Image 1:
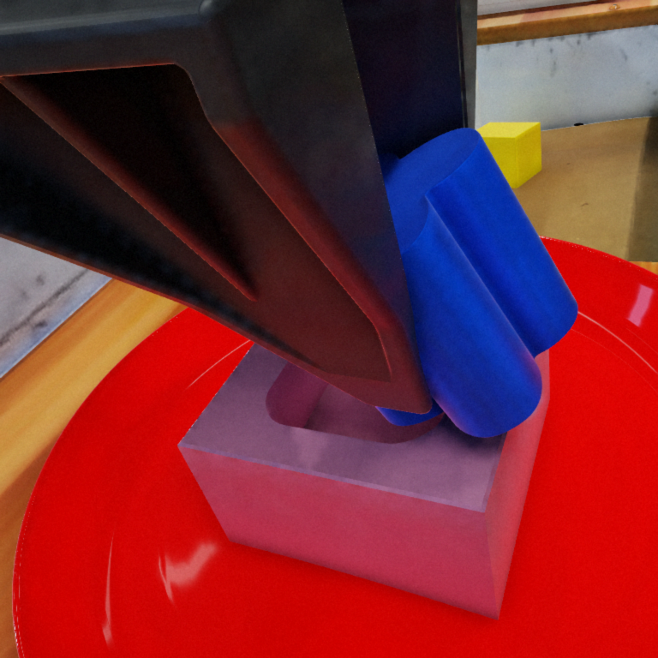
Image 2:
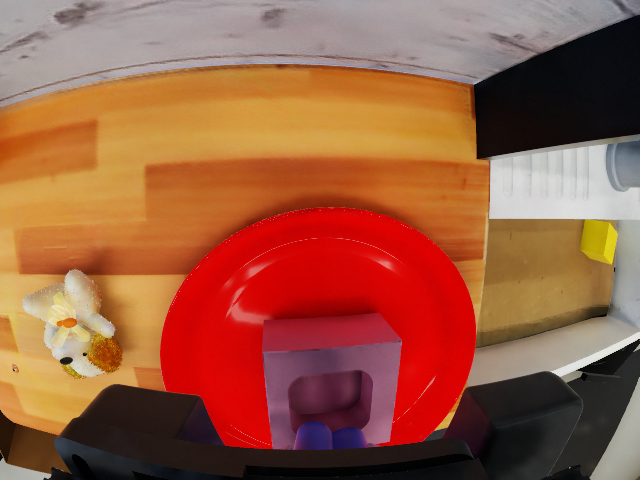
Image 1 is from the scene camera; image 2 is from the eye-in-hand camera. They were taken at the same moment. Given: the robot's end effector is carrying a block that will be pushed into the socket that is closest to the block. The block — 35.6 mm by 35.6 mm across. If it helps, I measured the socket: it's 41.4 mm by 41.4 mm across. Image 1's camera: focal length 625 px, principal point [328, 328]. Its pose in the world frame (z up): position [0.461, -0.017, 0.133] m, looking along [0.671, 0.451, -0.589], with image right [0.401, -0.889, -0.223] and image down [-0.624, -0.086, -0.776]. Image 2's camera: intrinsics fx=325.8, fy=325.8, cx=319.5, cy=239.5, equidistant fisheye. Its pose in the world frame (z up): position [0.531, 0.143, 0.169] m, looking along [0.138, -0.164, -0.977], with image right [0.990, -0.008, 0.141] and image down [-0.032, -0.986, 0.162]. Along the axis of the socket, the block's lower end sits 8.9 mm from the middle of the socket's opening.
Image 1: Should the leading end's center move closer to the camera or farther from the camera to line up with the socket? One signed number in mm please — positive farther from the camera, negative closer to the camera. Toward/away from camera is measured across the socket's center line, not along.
+13.4
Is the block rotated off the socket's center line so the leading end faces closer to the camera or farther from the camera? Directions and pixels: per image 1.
Closer
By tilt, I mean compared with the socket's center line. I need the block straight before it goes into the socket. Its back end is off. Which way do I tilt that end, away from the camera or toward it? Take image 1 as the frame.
Toward the camera.
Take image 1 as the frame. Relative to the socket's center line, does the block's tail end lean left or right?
Left
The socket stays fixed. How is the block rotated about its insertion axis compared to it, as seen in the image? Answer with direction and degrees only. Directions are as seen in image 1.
clockwise 13 degrees
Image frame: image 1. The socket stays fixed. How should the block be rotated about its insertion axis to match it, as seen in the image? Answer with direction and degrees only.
counterclockwise 13 degrees
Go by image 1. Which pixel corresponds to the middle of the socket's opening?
[368, 367]
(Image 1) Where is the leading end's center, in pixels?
[475, 358]
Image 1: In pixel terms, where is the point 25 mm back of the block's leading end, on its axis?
[409, 268]
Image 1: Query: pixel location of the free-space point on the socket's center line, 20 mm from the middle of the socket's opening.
[351, 296]
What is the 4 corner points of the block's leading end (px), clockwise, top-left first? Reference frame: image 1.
[442, 297], [591, 287], [521, 444], [370, 422]
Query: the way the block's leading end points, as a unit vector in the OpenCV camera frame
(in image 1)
[0.58, 0.66, 0.47]
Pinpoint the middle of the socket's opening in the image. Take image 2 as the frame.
[331, 406]
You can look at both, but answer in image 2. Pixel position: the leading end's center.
[328, 454]
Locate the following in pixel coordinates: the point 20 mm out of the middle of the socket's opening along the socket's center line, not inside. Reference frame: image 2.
[338, 432]
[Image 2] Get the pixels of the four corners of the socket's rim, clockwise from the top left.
[286, 375], [374, 367], [369, 430], [291, 439]
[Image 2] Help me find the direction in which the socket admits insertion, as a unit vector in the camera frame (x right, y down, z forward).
[-0.14, -0.16, 0.98]
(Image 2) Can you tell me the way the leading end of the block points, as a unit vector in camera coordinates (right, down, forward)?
[0.01, 0.20, 0.98]
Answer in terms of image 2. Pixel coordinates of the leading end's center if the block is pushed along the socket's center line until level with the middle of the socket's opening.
[325, 442]
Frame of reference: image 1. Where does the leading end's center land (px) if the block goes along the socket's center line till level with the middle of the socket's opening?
[479, 390]
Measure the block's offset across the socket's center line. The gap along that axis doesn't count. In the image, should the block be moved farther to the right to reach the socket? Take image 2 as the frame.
Yes
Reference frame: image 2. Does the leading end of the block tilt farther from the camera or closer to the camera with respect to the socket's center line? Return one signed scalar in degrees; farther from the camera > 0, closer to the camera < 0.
+22
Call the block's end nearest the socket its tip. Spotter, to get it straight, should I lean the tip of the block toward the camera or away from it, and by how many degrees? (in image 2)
Toward the camera, 22°
